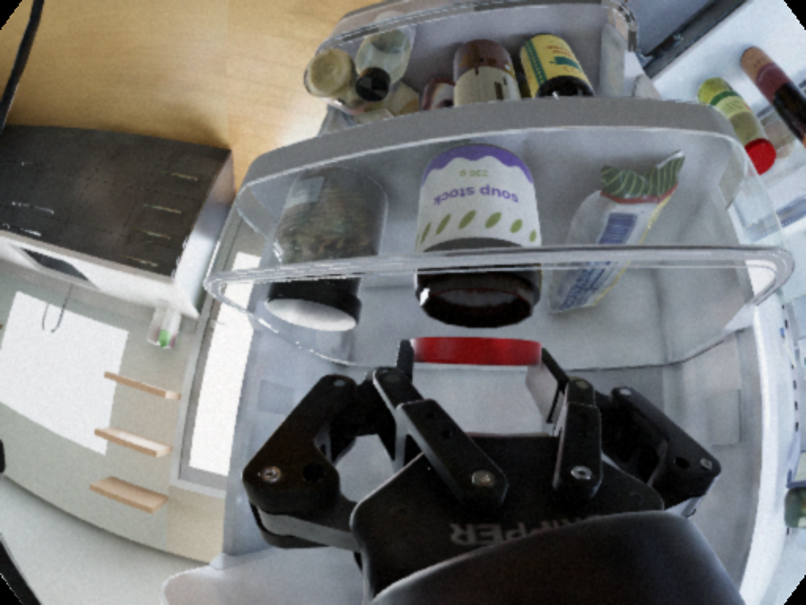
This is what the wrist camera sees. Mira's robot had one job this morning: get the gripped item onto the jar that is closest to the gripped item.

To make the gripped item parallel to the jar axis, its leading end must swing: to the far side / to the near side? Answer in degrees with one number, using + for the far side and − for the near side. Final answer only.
11

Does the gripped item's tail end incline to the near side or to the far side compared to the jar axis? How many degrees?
11 degrees to the far side

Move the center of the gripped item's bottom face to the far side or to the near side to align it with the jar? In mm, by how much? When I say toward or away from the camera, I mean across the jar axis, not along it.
Unclear from this view: somewhere between 5.0 mm to the near side and 5.0 mm to the far side. A closer look or another angle would help.
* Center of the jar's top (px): (477, 311)
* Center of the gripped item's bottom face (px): (476, 342)
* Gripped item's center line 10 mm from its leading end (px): (475, 363)
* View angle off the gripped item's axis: 86 degrees
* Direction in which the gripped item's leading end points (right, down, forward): [0.06, -0.98, 0.18]
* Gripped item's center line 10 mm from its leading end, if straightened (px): (474, 362)
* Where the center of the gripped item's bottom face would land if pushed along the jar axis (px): (477, 312)
